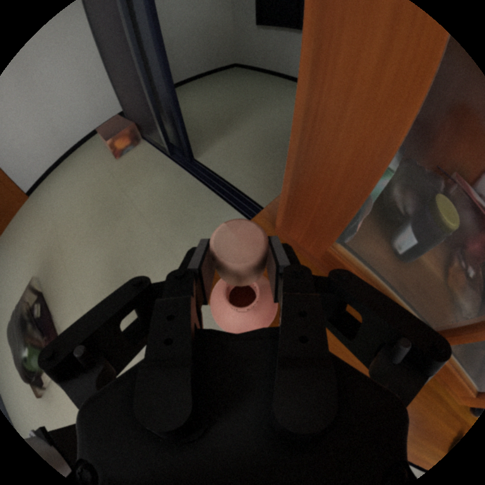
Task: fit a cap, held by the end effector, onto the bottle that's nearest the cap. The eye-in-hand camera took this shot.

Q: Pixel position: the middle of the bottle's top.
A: (241, 291)
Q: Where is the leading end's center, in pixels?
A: (240, 262)
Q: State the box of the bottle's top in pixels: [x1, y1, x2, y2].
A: [223, 274, 259, 309]
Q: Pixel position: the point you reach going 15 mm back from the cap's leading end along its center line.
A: (239, 251)
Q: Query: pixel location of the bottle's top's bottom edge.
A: (241, 310)
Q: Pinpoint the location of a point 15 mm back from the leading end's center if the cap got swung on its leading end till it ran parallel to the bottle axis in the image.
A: (239, 253)
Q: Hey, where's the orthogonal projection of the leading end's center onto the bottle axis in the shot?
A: (238, 280)
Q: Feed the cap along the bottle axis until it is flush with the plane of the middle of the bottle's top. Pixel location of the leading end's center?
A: (242, 277)
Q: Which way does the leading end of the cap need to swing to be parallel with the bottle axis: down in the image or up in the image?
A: up
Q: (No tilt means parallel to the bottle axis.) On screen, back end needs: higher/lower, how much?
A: Lower, 5.1°
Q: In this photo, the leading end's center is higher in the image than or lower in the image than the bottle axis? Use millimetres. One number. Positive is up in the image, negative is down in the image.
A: 12.4
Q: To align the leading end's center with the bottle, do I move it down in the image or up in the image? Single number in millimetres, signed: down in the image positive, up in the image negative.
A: 12.4
